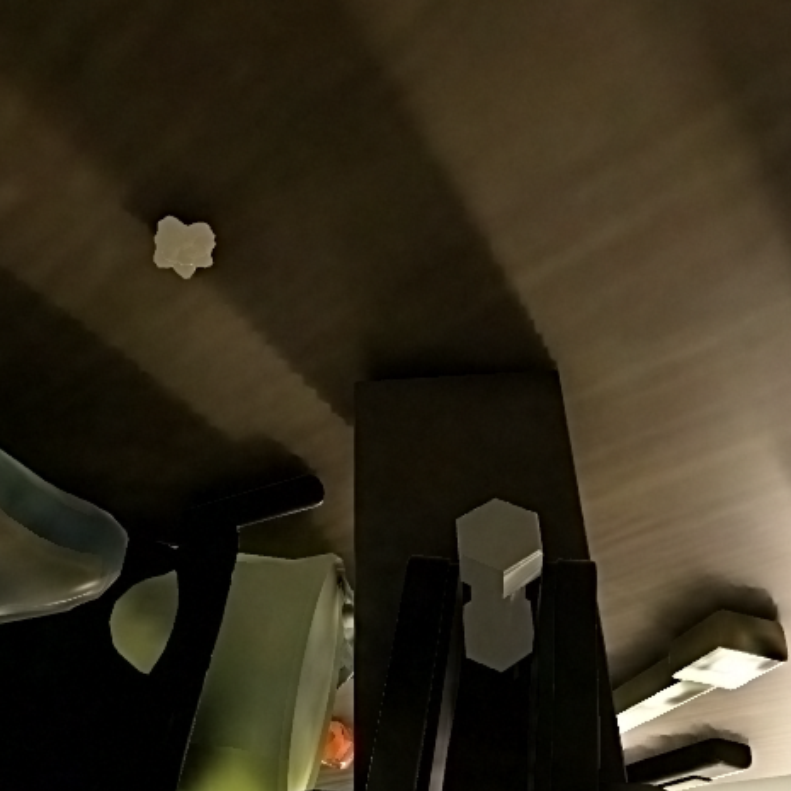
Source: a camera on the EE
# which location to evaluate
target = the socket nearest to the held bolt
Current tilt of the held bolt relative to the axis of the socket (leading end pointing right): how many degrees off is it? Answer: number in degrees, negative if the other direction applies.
-1
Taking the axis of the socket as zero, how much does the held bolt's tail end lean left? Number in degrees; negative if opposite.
-1
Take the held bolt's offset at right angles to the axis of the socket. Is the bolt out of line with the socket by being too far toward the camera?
No
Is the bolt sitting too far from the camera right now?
Yes
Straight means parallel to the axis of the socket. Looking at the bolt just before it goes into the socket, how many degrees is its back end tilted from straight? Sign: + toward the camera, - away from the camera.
-2°
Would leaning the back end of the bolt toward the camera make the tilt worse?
No
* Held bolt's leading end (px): (497, 638)
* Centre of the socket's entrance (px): (481, 660)
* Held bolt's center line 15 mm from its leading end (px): (498, 591)
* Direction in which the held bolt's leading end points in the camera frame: [-0.04, 0.54, 0.84]
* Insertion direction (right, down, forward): [-0.04, 0.50, 0.87]
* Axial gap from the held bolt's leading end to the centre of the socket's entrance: 1.1 mm
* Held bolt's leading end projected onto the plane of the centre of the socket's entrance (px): (497, 641)
